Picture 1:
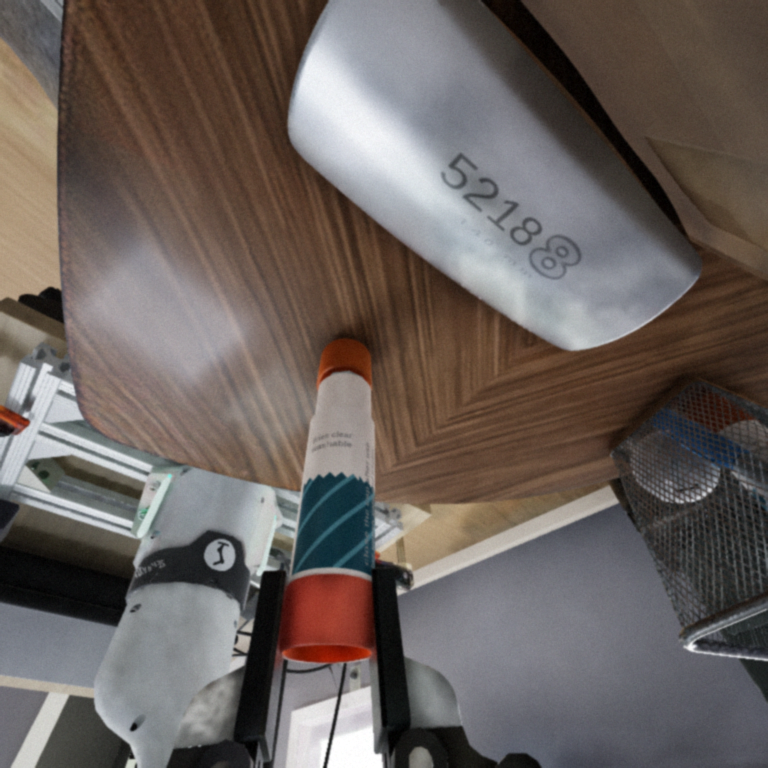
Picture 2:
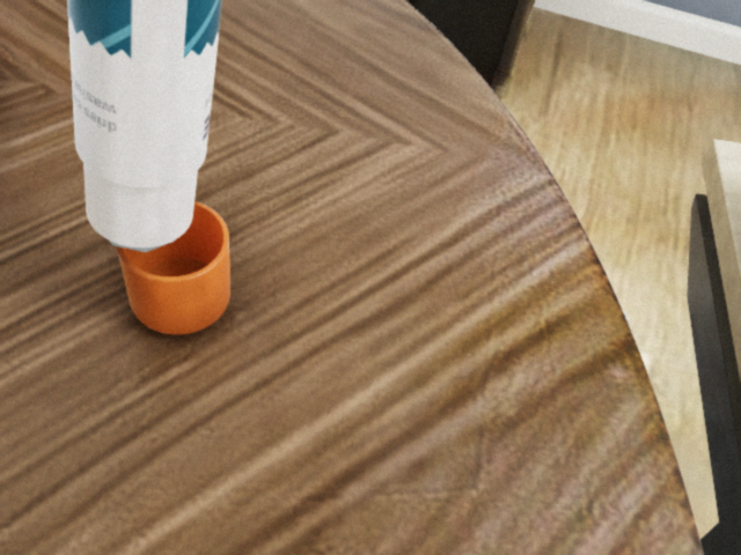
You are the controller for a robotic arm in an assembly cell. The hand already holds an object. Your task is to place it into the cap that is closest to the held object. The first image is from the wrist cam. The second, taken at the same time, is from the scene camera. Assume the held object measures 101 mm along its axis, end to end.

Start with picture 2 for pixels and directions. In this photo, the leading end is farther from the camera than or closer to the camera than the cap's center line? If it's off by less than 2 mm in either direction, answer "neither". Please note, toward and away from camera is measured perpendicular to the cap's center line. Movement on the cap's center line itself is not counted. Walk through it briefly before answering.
Picture 2: leading end at (140, 221), cap at (173, 237)
Picture 1: leading end at (345, 385), cap at (344, 386)
Let g be the gap along the axis, d the offset away from picture 2's camera, and s the offset to the right in picture 2
s ≈ -6.9 mm
In picture 2 it looks 4.5 mm out along the axis: 0.66 g + 0.75 d + 0.02 s = 4.5
In picture 1 it looks 0.5 mm across the axis (right is positive): 0.99 d - 0.16 s = 0.5
Solving: g = 7.7 mm, d = -0.6 mm
=> neither
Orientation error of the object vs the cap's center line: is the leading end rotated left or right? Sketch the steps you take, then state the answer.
Leading end at (140, 221)
50 mm back along its center line: (145, 32)
If it were straight, that would be at (108, 36)
The difference has a component of 37.4 px right
At about 5.71 px/mm, that's 37.4 / 5.71 = 6.5 mm
Its back end leans asin(6.5 / 50) = 7° that way, so its leading end points left
=> left
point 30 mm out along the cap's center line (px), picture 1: (341, 431)
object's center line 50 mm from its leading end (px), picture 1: (338, 485)
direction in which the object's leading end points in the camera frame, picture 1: [-0.02, -0.72, 0.69]
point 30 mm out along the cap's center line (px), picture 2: (161, 144)
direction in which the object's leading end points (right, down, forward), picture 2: [-0.23, 0.64, 0.73]
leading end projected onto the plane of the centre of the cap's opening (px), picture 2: (144, 243)
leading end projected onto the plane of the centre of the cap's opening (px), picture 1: (346, 375)
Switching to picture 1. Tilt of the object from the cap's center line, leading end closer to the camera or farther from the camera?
closer
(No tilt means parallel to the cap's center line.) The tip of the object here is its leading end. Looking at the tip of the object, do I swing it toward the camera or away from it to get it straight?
Away
